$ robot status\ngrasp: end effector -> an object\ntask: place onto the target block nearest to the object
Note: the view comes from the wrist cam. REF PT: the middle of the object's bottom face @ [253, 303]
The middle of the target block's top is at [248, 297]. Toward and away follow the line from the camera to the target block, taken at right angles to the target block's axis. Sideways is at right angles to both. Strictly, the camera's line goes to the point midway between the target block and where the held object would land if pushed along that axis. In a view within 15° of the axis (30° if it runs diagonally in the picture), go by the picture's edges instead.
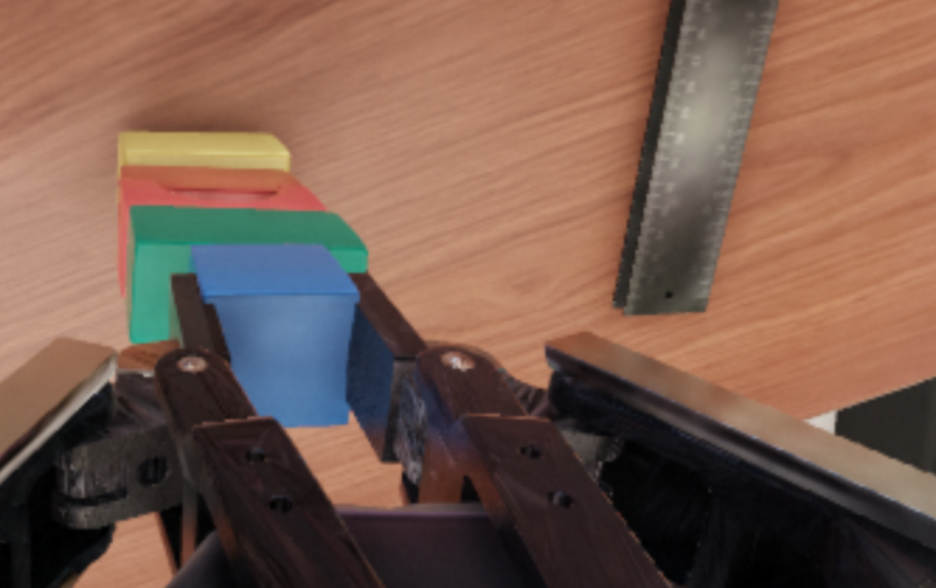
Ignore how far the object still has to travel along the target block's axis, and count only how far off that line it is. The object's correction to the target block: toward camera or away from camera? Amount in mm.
Away from camera, 8.0 mm.
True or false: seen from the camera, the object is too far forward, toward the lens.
True
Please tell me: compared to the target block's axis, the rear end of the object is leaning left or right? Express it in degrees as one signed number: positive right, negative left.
-1
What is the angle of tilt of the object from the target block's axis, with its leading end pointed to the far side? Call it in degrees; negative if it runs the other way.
2
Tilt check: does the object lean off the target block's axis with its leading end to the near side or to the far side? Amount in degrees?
Far side, 2°
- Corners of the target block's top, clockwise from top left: [134, 240], [371, 246], [355, 350], [128, 346]
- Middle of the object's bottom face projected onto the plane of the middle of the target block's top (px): [238, 270]
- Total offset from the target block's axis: 8.0 mm
